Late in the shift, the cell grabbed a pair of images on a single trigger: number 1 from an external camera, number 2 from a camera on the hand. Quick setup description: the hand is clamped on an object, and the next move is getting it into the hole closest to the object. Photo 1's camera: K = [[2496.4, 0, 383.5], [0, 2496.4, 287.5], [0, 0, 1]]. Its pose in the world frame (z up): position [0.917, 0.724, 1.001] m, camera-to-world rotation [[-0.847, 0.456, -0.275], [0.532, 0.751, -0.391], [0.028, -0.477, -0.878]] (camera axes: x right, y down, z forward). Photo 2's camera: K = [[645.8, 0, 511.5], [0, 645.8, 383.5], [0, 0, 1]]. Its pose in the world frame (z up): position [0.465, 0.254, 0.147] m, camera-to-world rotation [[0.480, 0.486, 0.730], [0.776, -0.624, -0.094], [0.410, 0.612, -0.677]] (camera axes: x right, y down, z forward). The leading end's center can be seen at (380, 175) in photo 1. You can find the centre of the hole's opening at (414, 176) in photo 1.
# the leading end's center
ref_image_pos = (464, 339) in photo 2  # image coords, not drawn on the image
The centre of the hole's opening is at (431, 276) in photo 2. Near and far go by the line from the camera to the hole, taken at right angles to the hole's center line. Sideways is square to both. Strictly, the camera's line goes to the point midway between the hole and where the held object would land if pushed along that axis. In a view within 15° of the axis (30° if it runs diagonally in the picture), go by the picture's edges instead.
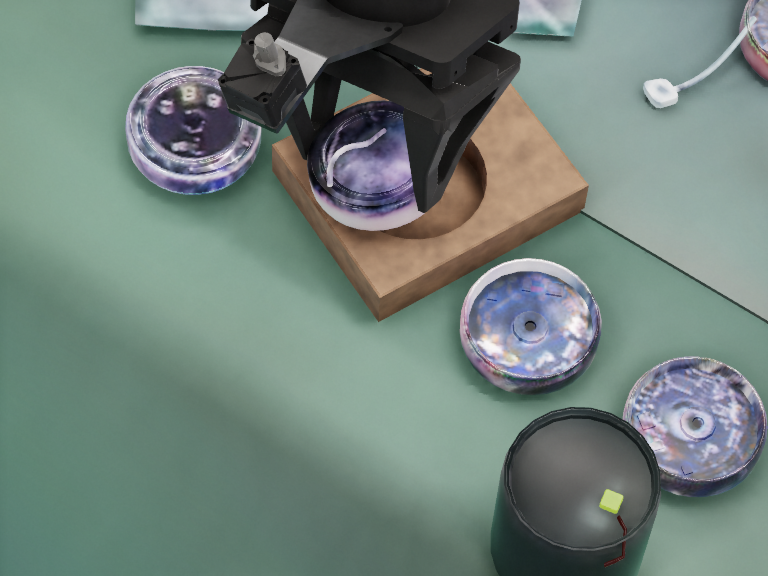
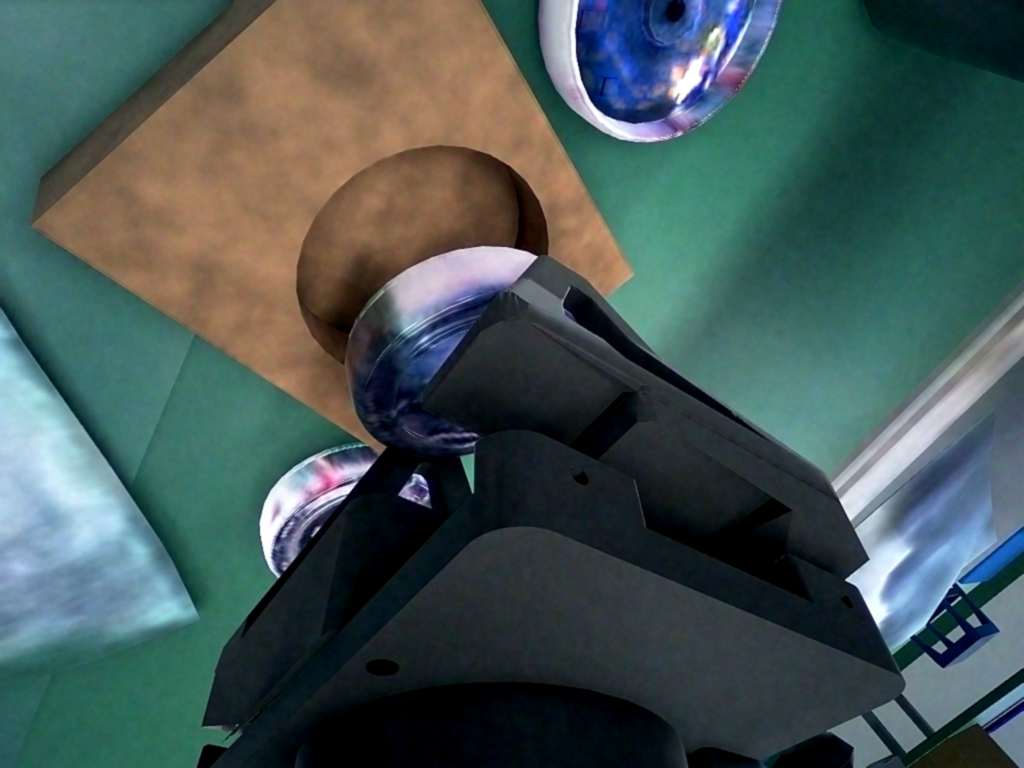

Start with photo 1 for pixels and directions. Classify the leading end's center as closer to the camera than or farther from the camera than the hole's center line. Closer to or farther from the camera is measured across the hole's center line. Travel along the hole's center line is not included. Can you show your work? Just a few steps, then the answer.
Photo 1: leading end at (380, 175), hole at (414, 176)
Photo 2: leading end at (464, 339), hole at (431, 276)
Let g be the gap along the axis, d the offset away from photo 1's camera, and s the offset to the right in photo 1
s ≈ -15.8 mm
In photo 1 it looks -0.9 mm out along the axis: 0.52 g + 0.86 d + 0.01 s = -0.9
In photo 2 it looks 18.5 mm out along the axis: 0.58 g - 0.37 d - 0.72 s = 18.5
Solving: g = 8.5 mm, d = -6.0 mm
=> Closer
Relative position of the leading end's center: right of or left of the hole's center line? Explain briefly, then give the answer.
Leading end at (380, 175), hole at (414, 176)
Gap along the axis ≈ 8.4 mm
Pushed straight in, it lands at (379, 185)
Its miss has a component of 34.1 px left
Scale that way ≈ 2.16 px/mm
Offset = 34.1 / 2.16 = 15.8 mm
=> Left
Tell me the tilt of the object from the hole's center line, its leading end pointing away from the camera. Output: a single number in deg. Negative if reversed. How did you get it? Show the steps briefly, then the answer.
Leading end at (380, 175)
30 mm back along its center line: (371, 136)
If it were straight, that would be at (382, 141)
The difference has a component of 4.6 px farther from the camera
At about 1.89 px/mm, that's 4.6 / 1.89 = 2.4 mm
Its rear end leans asin(2.4 / 30) = 5° that way, so its leading end points closer to the camera
=> -5
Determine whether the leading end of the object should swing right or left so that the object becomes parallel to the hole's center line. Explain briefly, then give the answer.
Leading end at (380, 175)
30 mm back along its center line: (371, 136)
If it were straight, that would be at (382, 141)
The difference has a component of 11.0 px left
At about 2.22 px/mm, that's 11.0 / 2.22 = 5.0 mm
Its rear end leans asin(5.0 / 30) = 10° that way, so its leading end points right
=> Left
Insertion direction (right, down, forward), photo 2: [-0.41, -0.61, 0.68]
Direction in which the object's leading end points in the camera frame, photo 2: [-0.32, -0.74, 0.59]
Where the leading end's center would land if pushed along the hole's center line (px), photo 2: (453, 322)
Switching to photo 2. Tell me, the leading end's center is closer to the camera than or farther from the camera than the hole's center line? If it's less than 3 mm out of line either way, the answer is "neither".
Farther
